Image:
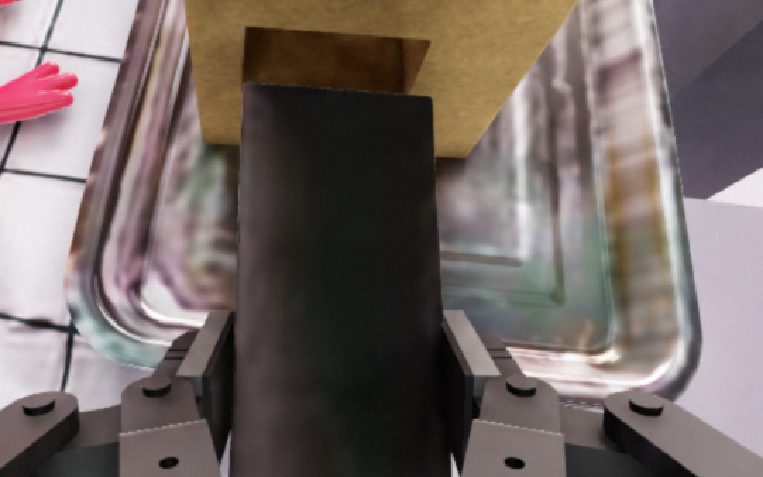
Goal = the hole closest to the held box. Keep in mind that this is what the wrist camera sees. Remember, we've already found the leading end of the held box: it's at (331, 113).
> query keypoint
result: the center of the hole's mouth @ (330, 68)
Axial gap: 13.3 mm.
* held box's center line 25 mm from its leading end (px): (331, 200)
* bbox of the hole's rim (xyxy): [239, 25, 433, 103]
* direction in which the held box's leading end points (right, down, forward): [0.00, -0.95, 0.32]
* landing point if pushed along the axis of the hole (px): (331, 72)

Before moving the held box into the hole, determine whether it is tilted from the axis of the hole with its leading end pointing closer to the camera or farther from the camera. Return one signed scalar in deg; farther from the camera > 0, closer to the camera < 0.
-4.3

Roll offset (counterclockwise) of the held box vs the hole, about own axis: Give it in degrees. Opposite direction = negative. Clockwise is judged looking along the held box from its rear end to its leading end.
-2.1

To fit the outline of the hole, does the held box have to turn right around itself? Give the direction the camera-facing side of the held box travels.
no

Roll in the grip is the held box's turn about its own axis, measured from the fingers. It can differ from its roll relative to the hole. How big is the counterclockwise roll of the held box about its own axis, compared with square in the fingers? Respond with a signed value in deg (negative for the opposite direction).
-9.4
